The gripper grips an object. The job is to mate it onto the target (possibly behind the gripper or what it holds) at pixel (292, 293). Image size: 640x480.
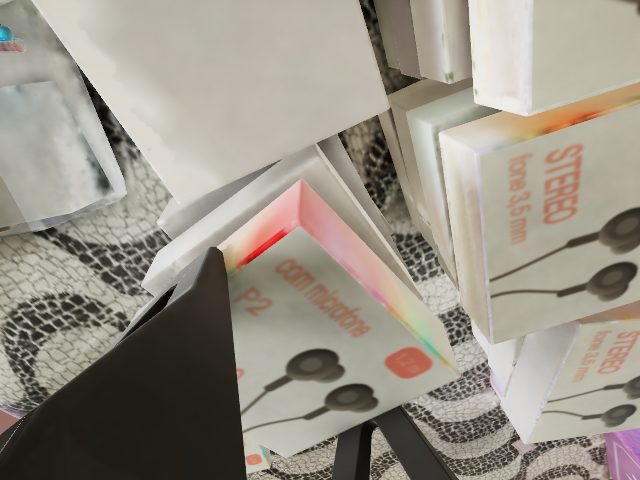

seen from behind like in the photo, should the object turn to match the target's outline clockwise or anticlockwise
clockwise
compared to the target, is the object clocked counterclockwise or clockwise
counterclockwise
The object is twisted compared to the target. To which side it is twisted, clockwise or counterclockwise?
Counterclockwise
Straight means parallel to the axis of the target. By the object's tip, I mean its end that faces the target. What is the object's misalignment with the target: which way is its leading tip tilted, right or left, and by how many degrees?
Right, 6 degrees
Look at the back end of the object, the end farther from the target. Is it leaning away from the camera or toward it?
Away
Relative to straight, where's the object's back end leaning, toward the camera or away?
It's leaning away from the camera.
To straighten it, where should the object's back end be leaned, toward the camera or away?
It should be leaned toward the camera.
